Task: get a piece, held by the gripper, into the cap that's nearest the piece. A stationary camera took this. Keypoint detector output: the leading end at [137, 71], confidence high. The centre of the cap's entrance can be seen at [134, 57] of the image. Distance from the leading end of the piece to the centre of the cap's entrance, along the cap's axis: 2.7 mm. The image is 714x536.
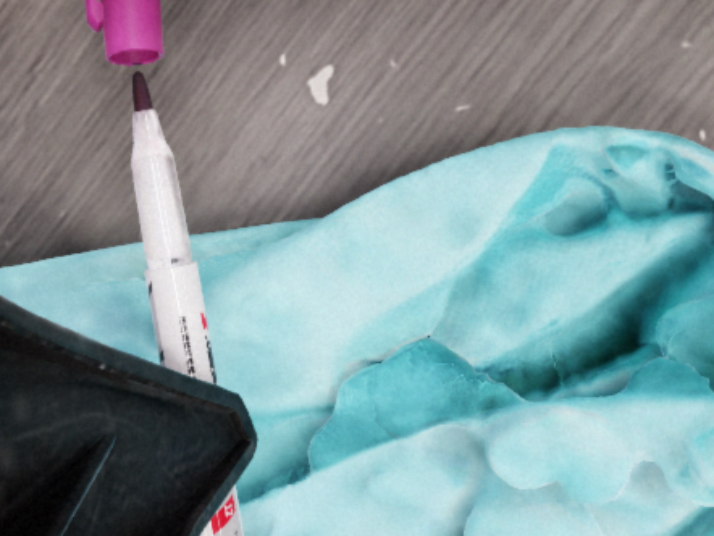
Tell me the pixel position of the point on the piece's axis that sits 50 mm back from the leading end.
[182, 337]
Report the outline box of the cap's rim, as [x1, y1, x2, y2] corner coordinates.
[110, 50, 159, 64]
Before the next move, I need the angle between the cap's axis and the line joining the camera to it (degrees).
74°
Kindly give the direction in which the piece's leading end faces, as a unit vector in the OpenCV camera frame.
[-0.17, -0.98, -0.05]
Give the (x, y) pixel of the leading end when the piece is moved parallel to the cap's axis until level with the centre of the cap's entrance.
[136, 57]
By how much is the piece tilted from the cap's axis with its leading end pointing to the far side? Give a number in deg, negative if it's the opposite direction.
-6
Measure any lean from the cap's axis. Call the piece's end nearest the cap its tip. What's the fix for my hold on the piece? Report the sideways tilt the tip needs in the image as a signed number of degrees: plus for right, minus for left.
5°
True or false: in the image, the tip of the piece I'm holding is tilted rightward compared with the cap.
False
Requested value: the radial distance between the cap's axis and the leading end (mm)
0.4 mm
